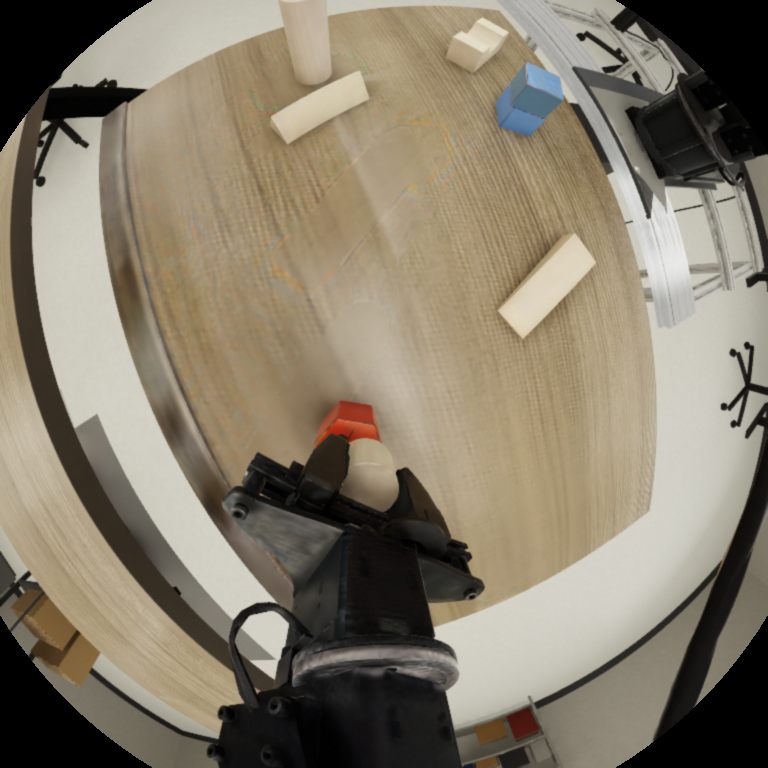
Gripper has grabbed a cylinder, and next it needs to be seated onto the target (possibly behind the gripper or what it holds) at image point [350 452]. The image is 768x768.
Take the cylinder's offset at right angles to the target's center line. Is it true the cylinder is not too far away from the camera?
No

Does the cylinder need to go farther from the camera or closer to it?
Closer to the camera, by 2.0 mm.

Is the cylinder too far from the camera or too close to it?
Too far from the camera, by 2.0 mm.

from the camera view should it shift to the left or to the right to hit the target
to the left

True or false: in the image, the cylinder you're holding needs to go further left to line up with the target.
True

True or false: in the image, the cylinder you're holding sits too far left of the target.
False
